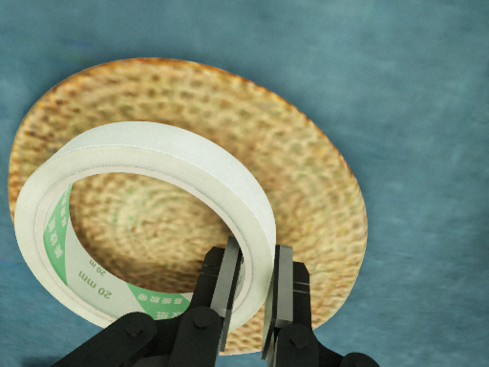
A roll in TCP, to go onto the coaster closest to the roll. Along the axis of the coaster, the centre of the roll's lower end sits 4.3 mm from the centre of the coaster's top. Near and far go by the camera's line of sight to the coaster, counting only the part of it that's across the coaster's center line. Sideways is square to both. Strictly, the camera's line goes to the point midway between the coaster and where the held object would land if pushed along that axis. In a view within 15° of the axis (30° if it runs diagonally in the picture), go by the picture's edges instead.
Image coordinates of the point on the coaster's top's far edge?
(130, 340)
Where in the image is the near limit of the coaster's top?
(256, 86)
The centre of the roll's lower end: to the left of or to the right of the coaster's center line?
Left
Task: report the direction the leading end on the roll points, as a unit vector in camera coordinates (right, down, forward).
[0.12, -0.52, 0.84]
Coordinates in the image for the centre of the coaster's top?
(178, 244)
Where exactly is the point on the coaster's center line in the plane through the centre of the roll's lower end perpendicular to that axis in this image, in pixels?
(175, 251)
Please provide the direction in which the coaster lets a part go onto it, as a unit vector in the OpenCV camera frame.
[0.13, -0.52, 0.84]
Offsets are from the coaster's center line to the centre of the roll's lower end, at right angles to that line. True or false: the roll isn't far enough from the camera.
True
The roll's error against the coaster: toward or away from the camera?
Toward
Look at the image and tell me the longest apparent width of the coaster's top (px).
371
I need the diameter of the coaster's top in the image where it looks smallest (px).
279
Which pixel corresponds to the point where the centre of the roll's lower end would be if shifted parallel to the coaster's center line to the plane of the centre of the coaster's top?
(161, 222)
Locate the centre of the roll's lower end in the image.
(158, 228)
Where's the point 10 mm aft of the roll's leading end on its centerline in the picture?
(150, 244)
